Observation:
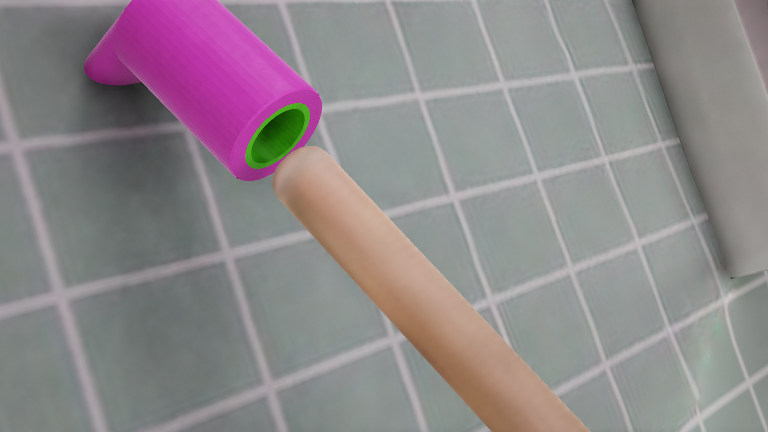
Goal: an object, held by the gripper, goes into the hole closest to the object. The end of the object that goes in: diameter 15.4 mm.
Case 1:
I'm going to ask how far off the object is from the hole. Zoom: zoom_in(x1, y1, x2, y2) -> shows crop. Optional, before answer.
zoom_in(130, 50, 420, 340)
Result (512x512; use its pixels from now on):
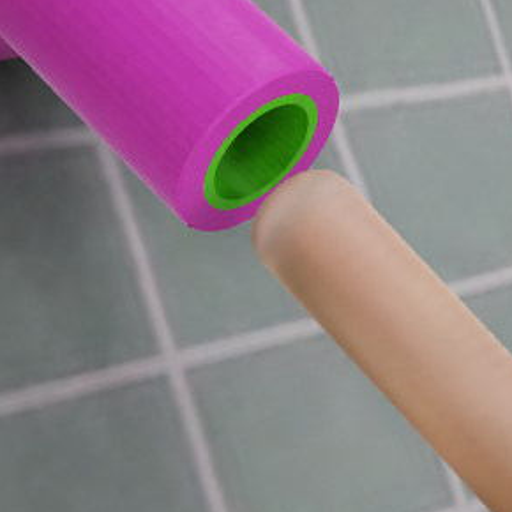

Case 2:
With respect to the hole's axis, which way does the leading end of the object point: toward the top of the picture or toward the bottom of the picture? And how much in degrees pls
up, 2.6°

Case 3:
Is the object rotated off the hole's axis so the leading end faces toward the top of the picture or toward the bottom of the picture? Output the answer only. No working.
up

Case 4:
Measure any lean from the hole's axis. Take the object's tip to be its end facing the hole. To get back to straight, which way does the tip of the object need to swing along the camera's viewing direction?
Away from the camera

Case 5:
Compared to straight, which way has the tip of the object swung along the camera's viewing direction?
Toward the camera

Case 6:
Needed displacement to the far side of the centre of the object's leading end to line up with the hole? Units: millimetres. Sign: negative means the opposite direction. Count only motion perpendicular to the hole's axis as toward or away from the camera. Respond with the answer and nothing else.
0.3

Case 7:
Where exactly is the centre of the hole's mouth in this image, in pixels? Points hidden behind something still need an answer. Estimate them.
(262, 152)

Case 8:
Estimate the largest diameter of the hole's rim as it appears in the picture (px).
122 px

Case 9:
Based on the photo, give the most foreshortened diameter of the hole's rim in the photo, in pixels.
57 px

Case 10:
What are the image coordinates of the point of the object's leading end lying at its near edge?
(270, 186)

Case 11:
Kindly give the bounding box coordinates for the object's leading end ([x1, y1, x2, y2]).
[244, 161, 322, 235]

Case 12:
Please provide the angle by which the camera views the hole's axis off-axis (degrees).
62.2°

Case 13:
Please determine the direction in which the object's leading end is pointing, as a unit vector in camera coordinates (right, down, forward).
[-0.67, -0.71, 0.23]

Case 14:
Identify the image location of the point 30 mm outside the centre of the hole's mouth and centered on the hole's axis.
(415, 301)

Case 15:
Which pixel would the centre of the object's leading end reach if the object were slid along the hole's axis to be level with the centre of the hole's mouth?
(248, 164)
